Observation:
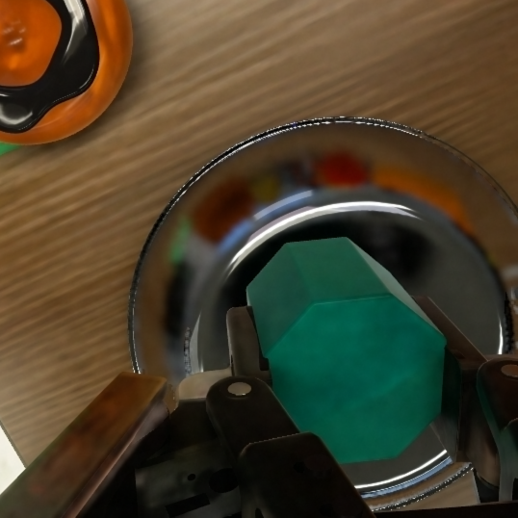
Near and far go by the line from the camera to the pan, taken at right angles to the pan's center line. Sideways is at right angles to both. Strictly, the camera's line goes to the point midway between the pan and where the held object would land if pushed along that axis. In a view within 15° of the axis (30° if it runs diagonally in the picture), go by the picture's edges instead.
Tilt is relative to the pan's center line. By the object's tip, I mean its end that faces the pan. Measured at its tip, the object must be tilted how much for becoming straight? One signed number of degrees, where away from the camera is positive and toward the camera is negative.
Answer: +5°

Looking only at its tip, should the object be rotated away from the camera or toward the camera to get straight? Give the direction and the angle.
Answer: Away from the camera, 5°

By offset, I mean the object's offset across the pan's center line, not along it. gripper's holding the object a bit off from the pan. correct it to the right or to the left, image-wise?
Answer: to the right

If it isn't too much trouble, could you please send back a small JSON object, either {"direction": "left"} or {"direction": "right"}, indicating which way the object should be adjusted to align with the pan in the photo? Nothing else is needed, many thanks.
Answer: {"direction": "right"}

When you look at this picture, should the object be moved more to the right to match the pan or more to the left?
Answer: right

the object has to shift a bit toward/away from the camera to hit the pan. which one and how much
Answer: away, 24.4 mm

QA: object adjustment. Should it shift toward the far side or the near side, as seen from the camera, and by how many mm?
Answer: Far side, 24.4 mm
